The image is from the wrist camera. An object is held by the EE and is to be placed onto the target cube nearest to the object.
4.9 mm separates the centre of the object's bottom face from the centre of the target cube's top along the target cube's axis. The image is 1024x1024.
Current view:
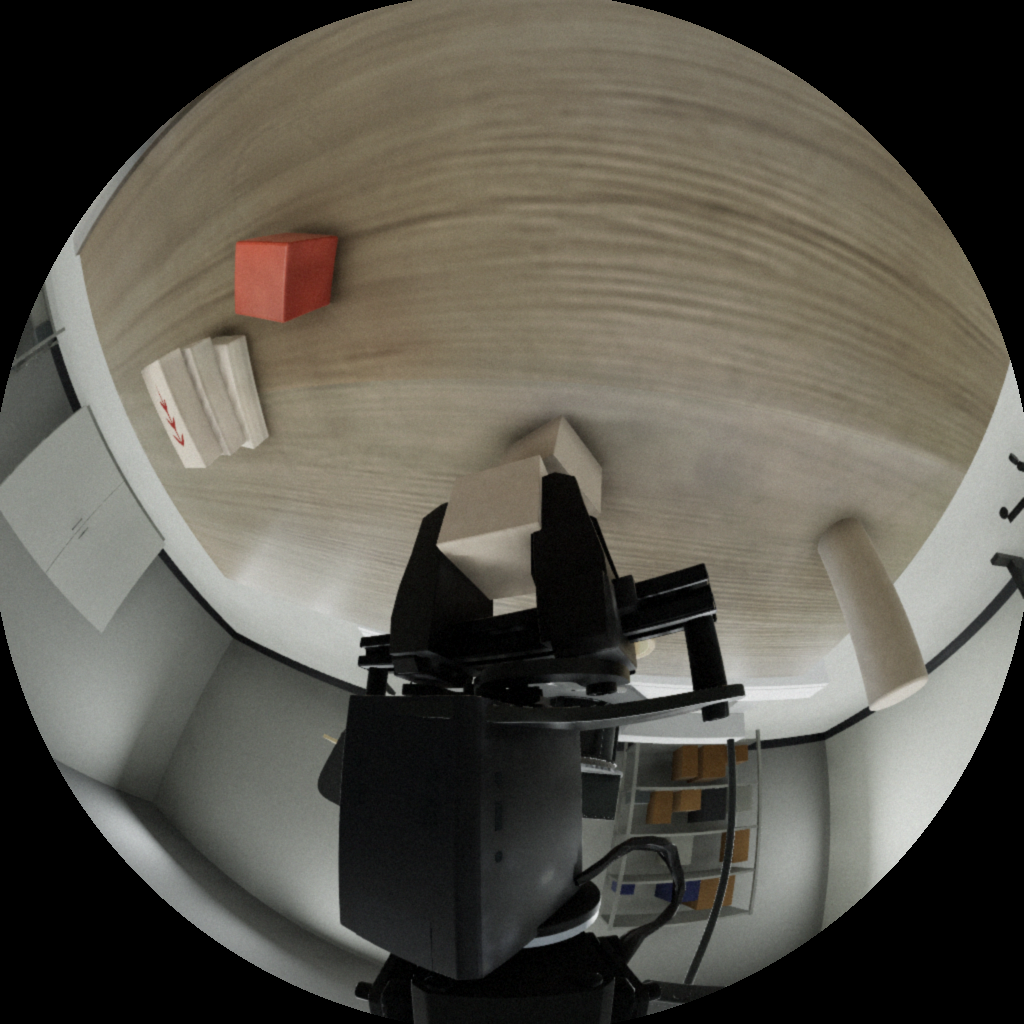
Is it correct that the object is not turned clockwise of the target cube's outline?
No
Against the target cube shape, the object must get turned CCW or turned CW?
CCW
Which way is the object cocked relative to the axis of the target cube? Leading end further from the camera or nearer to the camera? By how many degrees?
Nearer, 1°
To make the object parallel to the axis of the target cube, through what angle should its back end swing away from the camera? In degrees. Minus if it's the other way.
-1
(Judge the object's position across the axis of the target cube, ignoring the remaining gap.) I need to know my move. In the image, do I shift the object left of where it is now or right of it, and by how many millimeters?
Right of it, 10.4 mm
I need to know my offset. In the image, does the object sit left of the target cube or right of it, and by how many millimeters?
Left of it, 10.4 mm
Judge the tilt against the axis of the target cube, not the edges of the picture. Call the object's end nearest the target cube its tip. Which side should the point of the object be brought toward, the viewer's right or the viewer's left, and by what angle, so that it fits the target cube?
The viewer's right, 8°
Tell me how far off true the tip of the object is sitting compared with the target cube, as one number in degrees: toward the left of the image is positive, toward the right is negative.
8°
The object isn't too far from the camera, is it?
No, it isn't.
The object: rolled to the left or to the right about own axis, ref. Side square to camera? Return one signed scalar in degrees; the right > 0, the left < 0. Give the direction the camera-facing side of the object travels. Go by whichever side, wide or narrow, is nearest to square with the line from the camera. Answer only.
-26
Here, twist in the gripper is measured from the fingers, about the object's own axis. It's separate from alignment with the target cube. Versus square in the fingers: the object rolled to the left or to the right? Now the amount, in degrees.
Right, 7°
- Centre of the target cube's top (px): (543, 502)
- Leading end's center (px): (512, 499)
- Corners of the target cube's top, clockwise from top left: (486, 490), (553, 453), (601, 514), (536, 542)
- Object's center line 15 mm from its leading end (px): (509, 532)
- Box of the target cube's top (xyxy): [486, 453, 601, 542]
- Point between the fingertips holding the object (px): (507, 507)
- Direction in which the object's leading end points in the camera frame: [0.07, -0.69, 0.72]
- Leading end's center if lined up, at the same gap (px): (541, 511)
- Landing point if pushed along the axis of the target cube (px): (515, 490)
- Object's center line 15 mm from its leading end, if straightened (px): (502, 530)
